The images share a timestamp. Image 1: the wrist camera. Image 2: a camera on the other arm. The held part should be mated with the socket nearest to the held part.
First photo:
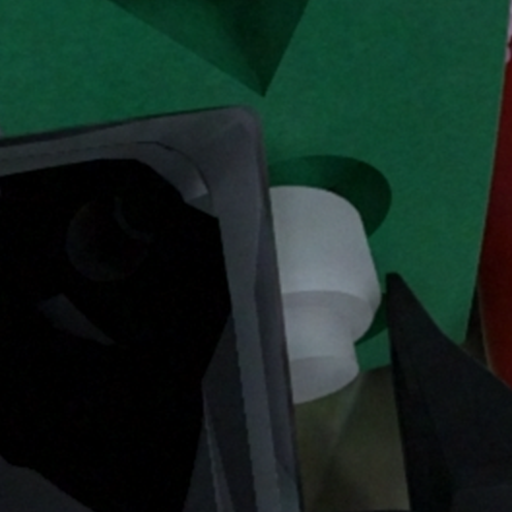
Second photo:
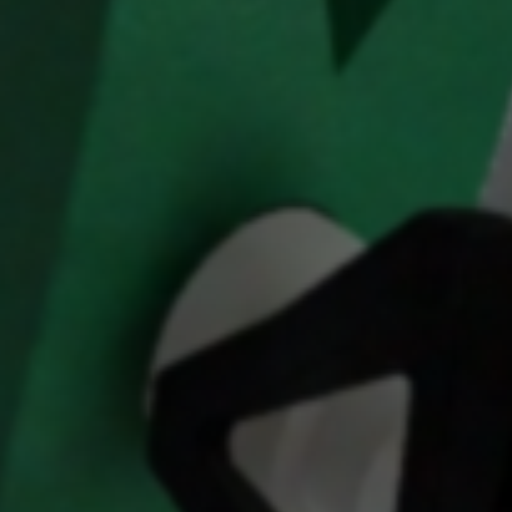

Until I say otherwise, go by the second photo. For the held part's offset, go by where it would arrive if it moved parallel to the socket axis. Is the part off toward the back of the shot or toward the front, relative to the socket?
Toward the front

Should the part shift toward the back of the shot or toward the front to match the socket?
Toward the back

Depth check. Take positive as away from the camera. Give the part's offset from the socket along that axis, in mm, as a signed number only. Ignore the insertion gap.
-9
